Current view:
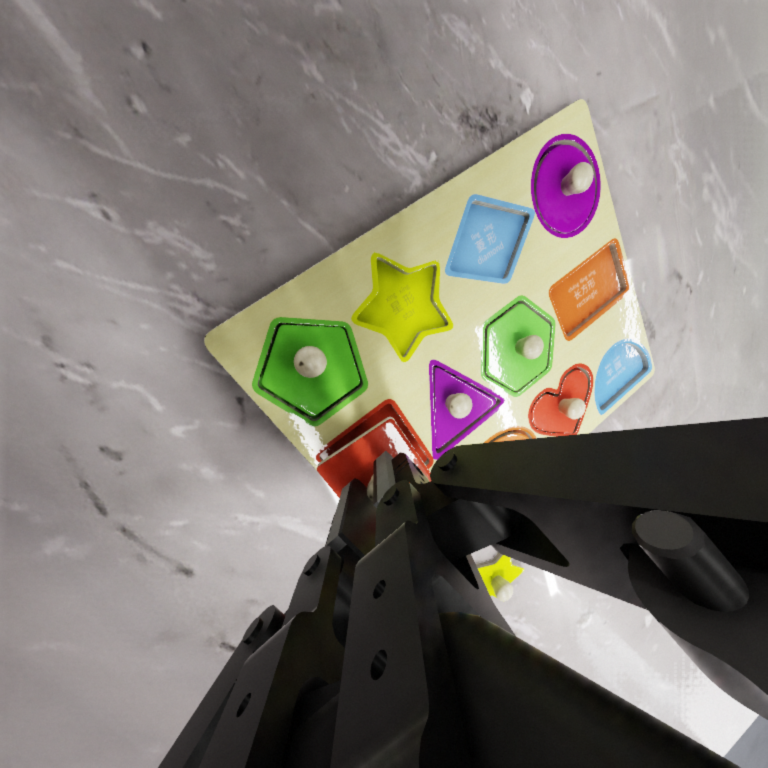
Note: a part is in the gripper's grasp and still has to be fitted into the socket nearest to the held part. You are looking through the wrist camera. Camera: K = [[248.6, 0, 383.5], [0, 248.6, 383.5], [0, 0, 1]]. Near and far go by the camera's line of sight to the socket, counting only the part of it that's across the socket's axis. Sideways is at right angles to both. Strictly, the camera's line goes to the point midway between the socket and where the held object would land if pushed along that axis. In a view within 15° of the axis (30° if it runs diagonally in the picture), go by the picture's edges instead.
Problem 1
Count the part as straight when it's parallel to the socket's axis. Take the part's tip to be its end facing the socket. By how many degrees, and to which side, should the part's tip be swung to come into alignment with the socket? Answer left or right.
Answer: 10 degrees, left
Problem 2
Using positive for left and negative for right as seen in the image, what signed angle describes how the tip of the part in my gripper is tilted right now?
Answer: -10°
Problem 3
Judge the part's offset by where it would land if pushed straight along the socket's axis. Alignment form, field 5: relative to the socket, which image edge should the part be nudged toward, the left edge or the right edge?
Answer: Right edge
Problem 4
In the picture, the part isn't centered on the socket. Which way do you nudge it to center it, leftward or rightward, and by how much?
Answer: Rightward, 3.3 mm
